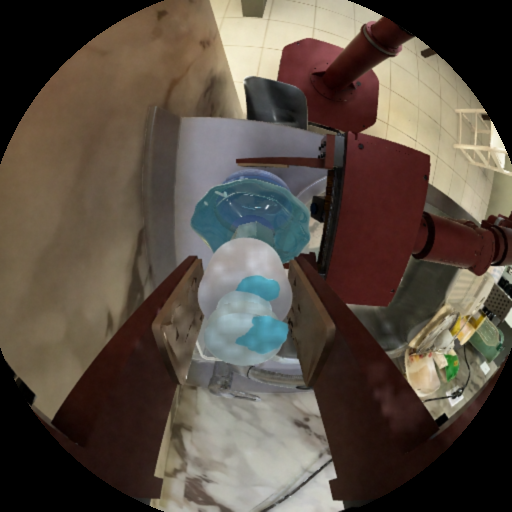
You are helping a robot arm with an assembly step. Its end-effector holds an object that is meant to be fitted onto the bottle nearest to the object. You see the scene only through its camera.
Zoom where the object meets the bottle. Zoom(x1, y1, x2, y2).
zoom(160, 210, 380, 430)
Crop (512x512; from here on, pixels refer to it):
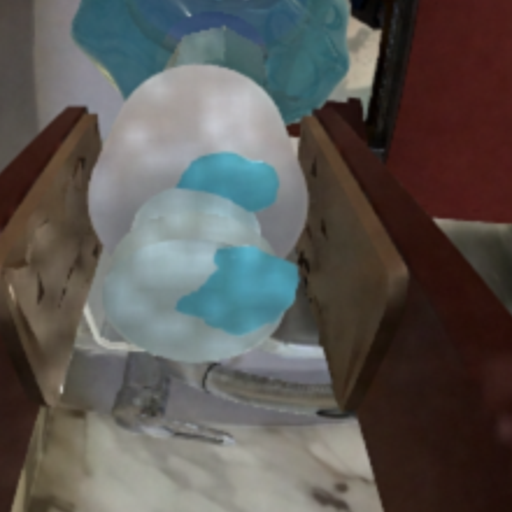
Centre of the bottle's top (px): [214, 116]
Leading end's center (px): [199, 148]
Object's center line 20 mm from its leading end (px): [197, 213]
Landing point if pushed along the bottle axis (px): [202, 116]

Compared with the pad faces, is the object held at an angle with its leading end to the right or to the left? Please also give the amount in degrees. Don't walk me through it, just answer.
0°

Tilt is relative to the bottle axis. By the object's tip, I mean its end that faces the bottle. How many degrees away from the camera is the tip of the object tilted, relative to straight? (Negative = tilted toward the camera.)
7°

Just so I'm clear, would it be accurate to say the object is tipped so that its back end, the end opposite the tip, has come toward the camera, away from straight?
Yes

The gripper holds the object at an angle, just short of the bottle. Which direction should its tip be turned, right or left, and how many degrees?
Right, 2 degrees

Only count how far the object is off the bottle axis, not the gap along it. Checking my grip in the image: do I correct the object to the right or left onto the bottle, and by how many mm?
Right, 2.4 mm
